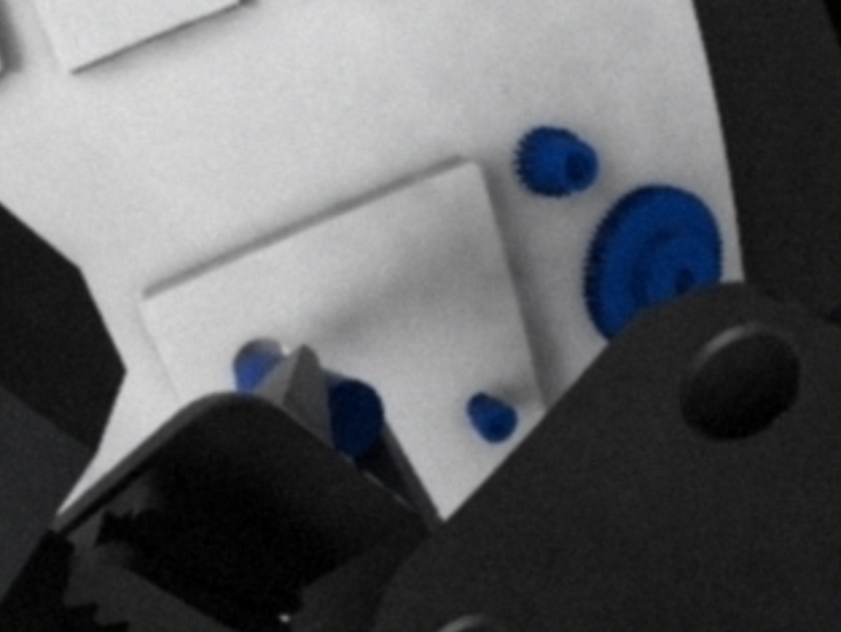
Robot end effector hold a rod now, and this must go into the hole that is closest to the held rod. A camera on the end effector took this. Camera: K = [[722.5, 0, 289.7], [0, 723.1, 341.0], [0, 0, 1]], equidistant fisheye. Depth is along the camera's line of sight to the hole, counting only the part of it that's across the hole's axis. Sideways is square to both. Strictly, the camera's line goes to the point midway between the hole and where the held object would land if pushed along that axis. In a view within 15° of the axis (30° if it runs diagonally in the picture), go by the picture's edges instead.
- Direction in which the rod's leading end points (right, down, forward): [-0.38, -0.12, 0.92]

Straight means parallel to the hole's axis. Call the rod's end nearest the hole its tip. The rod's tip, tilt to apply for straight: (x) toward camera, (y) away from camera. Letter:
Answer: x

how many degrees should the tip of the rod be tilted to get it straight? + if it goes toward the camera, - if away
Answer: +5°
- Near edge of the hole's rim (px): (249, 341)
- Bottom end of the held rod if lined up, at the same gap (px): (275, 390)
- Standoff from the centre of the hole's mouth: 18 mm

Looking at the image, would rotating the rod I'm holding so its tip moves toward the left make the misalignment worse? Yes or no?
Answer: Yes

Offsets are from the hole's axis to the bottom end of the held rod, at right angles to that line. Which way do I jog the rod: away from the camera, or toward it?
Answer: away

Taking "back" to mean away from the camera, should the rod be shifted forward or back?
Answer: back
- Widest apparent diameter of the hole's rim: 59 px
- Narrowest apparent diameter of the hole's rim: 54 px
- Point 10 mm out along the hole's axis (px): (269, 378)
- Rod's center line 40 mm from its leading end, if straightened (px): (299, 447)
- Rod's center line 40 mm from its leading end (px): (330, 410)

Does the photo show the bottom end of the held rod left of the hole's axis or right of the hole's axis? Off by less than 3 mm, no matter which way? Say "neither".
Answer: neither

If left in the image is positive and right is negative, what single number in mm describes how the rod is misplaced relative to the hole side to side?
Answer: +1 mm
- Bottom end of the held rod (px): (264, 379)
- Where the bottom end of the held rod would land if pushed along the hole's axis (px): (252, 356)
